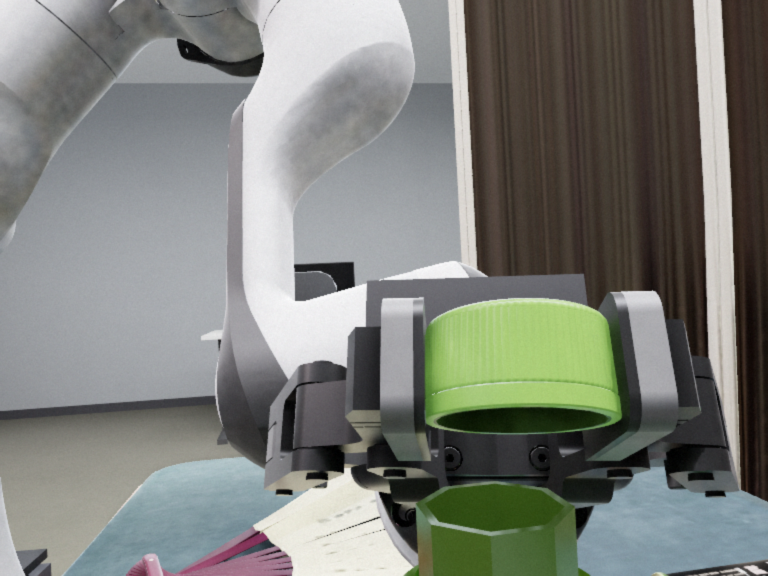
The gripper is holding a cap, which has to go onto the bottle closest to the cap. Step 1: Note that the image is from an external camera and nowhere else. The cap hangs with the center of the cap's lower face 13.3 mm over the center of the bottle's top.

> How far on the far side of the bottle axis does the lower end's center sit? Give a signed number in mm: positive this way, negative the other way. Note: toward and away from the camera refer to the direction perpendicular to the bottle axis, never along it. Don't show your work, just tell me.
0
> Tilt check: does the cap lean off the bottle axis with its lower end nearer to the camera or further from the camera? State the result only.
nearer
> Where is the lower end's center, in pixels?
[520, 421]
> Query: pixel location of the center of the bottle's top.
[492, 504]
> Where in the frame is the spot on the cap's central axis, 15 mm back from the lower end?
[514, 330]
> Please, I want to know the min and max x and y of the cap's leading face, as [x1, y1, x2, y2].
[424, 405, 621, 434]
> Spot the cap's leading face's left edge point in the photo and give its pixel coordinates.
[424, 423]
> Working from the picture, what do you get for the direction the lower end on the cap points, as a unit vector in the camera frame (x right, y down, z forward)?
[-0.01, 0.94, -0.35]
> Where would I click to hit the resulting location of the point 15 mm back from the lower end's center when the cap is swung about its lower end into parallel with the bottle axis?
[515, 326]
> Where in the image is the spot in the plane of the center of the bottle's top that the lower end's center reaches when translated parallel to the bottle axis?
[524, 506]
